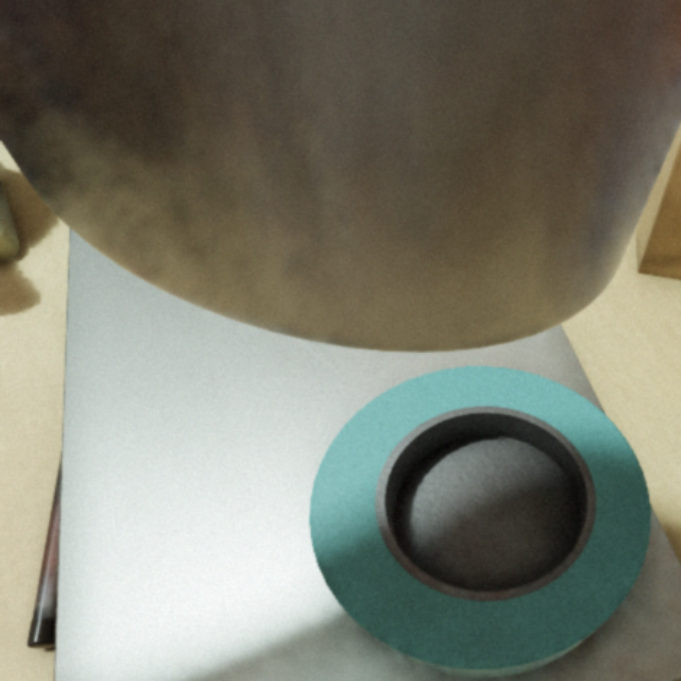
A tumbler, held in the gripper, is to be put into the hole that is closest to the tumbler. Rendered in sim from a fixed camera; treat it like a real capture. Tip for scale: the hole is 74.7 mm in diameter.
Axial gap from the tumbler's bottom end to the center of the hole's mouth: 11.16 cm
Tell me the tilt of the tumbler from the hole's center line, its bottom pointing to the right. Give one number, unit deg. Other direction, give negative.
-8
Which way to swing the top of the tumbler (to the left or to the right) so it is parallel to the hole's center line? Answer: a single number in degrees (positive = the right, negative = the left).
-8
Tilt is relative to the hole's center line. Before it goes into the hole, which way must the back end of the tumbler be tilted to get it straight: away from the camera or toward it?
The back end must be tilted 3° toward the camera.
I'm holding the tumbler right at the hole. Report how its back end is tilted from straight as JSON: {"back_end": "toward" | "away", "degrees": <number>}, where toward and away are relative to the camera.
{"back_end": "away", "degrees": 3}
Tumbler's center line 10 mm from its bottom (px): [372, 84]
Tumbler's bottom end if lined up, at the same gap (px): [492, 157]
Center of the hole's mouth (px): [489, 493]
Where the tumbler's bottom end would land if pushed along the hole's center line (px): [444, 511]
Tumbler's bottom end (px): [377, 174]
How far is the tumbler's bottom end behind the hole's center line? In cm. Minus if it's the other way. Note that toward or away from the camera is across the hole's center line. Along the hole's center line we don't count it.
-0.59
